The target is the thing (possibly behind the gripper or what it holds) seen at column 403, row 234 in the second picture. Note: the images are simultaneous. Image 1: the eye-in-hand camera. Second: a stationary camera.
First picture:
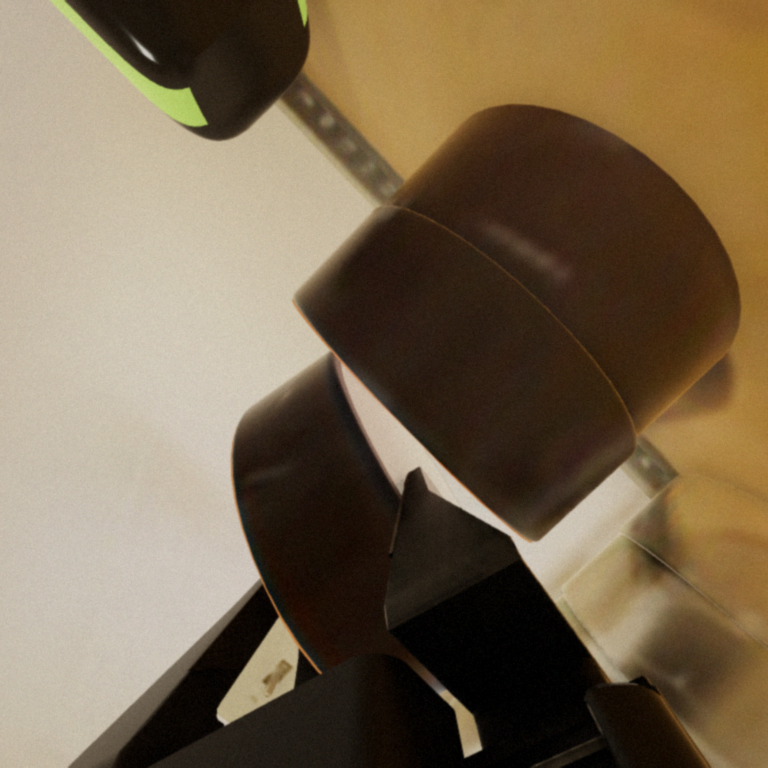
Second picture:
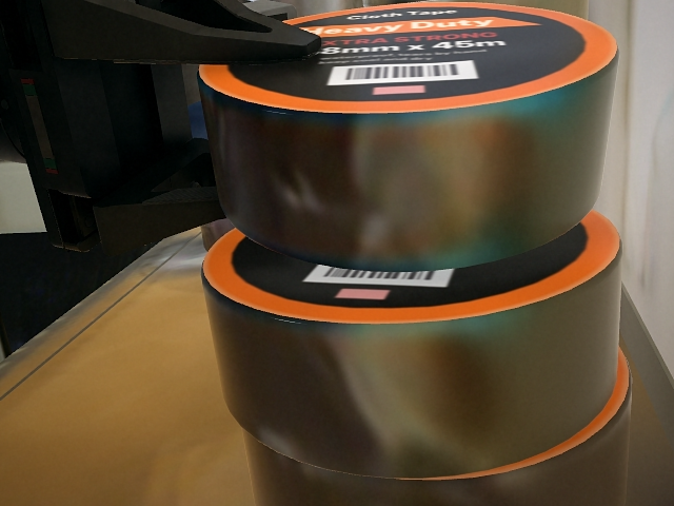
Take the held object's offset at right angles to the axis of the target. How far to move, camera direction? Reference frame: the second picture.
23.8 mm toward the camera.
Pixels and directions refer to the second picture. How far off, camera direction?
23.8 mm too far from the camera.
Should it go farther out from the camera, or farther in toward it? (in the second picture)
Farther in toward the camera, 23.8 mm.
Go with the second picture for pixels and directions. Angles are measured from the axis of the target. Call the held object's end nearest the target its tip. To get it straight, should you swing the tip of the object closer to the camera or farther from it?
closer
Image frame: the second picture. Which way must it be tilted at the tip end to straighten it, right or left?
right
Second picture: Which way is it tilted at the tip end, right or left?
left
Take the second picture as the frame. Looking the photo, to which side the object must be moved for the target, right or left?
Left
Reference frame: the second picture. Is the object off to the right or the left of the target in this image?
The right
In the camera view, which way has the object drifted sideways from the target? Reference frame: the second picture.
To the right
